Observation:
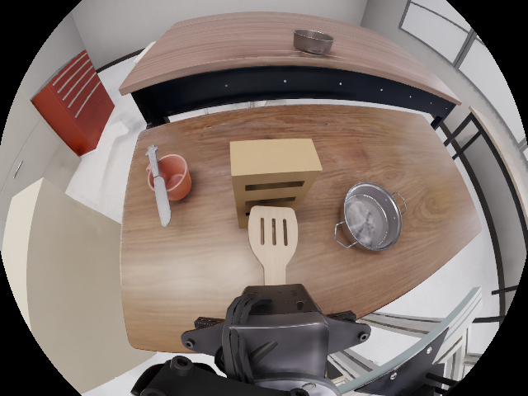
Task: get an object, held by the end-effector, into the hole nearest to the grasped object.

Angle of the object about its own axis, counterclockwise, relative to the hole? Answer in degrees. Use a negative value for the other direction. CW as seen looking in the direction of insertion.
-3
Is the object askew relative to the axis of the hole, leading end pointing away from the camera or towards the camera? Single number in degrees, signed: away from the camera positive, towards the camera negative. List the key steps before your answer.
If it were straight, the object would be seen about 69° from end-on
It's seen about 66° from end-on
Its tail end leans 69 - 66 = 3° towards the camera, so its leading end points away from the camera
=> 3
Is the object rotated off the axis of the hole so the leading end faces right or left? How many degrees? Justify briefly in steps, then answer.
Leading end at x=272, y=207
50 mm back along its center line: x=273, y=262
If it were straight, that would be at x=281, y=262
The difference has a component of 7.3 px left
At about 1.2 px/mm, that's 7.3 / 1.2 = 6.1 mm
Its tail end leans asin(6.1 / 50) = 7° that way, so its leading end points right
=> Right, 7°
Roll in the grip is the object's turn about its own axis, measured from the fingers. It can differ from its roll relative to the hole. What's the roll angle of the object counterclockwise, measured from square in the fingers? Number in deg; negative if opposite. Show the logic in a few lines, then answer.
Across its leading end, its midline runs from x=252, y=206 to x=291, y=208
Square in the fingers, that would run from x=252, y=208 to x=291, y=207
So it's rolled about 10° clockwise
=> -10
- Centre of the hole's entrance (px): x=271, y=200
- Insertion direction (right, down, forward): [-0.14, -0.90, 0.42]
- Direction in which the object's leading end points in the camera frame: [-0.01, -0.89, 0.46]
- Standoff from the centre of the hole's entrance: 4.0 mm
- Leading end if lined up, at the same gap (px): x=271, y=205
